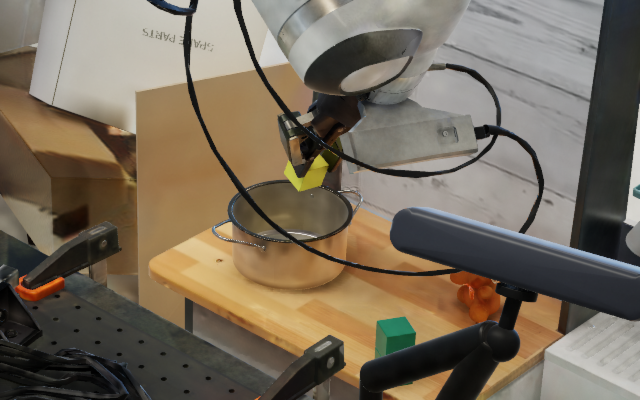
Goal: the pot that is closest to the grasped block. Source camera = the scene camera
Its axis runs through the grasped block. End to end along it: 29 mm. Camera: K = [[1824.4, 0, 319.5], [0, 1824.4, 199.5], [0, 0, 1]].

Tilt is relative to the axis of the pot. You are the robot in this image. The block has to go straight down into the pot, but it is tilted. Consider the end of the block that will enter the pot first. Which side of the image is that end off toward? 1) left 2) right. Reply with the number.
1
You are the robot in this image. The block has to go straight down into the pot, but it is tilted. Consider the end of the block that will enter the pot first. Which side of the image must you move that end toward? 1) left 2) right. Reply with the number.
2
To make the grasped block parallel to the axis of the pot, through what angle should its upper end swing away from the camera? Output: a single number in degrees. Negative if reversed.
+13
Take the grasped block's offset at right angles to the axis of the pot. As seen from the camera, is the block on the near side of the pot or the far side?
far
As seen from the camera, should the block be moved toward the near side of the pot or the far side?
near
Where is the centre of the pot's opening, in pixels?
(290, 209)
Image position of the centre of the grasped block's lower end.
(302, 179)
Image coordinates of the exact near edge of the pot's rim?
(289, 239)
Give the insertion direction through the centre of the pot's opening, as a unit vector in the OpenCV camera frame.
[-0.03, 0.87, 0.49]
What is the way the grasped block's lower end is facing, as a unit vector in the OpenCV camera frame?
[-0.27, 0.70, 0.66]
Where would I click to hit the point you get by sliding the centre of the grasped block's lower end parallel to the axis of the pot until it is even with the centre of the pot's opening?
(301, 206)
